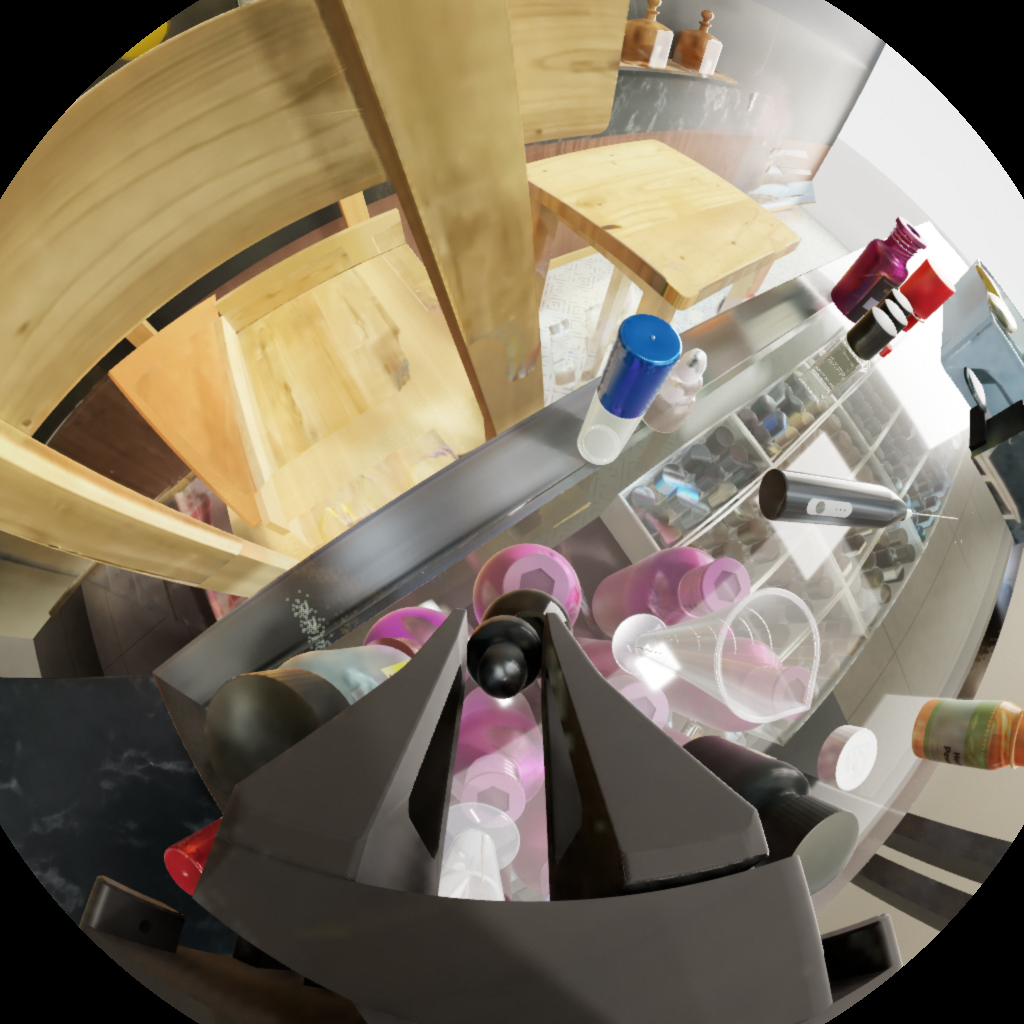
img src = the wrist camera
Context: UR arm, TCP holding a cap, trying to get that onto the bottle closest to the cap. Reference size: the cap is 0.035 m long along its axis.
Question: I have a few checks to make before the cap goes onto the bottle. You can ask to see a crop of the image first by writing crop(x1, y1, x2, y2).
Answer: crop(410, 520, 600, 710)
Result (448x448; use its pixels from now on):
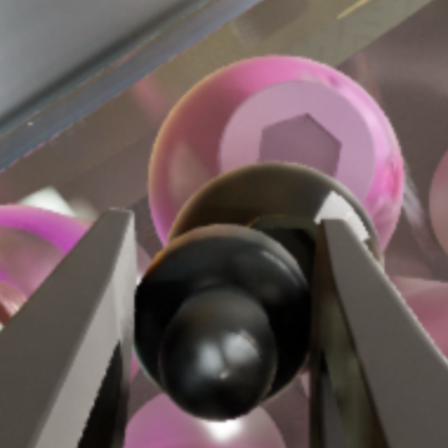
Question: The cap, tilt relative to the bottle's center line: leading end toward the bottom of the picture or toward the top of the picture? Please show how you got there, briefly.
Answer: Leading end at (224, 306)
30 mm back along its center line: (217, 366)
If it were straight, that would be at (225, 325)
The difference has a component of 41.4 px toward the bottom of the picture
At about 9.93 px/mm, that's 41.4 / 9.93 = 4.2 mm
Its rear end leans asin(4.2 / 30) = 8° that way, so its leading end points toward the top of the picture
So: Up
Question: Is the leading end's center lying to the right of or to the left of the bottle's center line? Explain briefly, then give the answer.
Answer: Leading end at (224, 306), bottle at (284, 275)
Gap along the axis ≈ 4.0 mm
Pushed straight on, it lands at (224, 304)
Its miss has a component of 60.2 px to the left
Scale that way ≈ 7.55 px/mm
Offset = 60.2 / 7.55 = 8.0 mm
So: Left
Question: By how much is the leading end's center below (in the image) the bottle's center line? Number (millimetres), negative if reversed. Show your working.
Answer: Leading end at (224, 306), bottle at (284, 275)
Gap along the axis ≈ 4.0 mm
Pushed straight on, it lands at (224, 304)
Its miss has a component of 29.0 px toward the bottom of the picture
Scale that way ≈ 7.42 px/mm
Offset = 29.0 / 7.42 = 3.9 mm
So: 3.9
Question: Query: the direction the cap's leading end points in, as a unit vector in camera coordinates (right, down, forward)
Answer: [0.01, 0.13, 0.99]
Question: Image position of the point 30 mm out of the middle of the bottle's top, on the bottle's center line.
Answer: (303, 284)
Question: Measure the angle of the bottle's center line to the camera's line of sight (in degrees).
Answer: 4
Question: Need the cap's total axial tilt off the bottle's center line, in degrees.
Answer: 8
